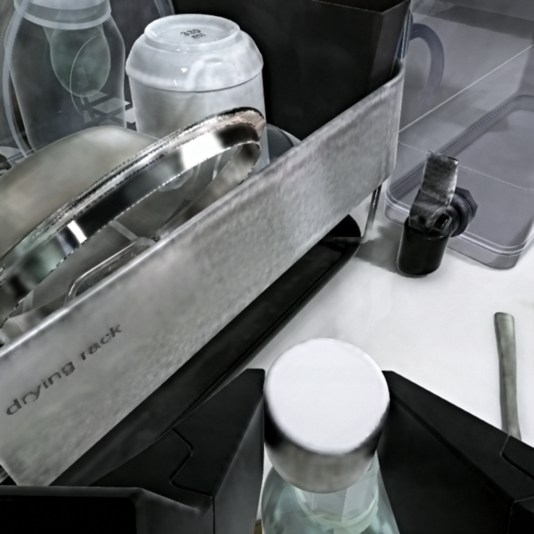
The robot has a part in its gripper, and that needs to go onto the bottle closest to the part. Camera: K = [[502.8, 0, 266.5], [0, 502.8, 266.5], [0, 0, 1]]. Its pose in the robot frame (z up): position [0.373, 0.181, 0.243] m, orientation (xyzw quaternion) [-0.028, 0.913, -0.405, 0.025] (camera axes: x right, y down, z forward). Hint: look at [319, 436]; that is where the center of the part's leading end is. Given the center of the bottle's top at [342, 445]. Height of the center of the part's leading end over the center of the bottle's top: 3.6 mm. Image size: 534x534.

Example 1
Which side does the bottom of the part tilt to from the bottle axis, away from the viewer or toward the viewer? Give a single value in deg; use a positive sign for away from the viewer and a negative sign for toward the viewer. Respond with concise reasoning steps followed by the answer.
Bottom at [319, 436]
20 mm back along its center line: [325, 392]
If it were straight, that would be at [324, 379]
The difference has a component of 11.7 px toward the viewer
At about 4.66 px/mm, that's 11.7 / 4.66 = 2.5 mm
Its rear end leans asin(2.5 / 20) = 7° that way, so its bottom points away from the viewer
=> +7

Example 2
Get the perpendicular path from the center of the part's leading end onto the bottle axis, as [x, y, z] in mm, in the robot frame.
[-5.0, -0.2, 0.0]

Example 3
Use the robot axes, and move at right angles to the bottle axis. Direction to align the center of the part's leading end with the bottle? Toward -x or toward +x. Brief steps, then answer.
Move to the right ≈ 5.0 mm, along [-0.99, 0.13, 0.00]
Move away from the viewer ≈ 0.9 mm, along [-0.13, -0.99, 0.00]
x: 5.0 × -0.99 + 0.9 × -0.13 = -5.1 mm
=> -x

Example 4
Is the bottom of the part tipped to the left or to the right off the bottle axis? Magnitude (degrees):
Left, 2 degrees

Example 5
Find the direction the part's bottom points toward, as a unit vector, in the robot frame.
[0.01, -0.13, -0.99]

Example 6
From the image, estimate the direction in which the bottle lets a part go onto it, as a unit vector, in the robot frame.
[0.00, 0.00, -1.00]

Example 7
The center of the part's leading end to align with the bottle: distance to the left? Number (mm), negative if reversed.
-5.0

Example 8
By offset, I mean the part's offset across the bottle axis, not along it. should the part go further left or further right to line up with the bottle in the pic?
further right
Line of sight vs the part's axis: 22 degrees
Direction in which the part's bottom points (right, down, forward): [0.02, 0.65, 0.76]
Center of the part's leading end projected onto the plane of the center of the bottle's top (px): [318, 445]
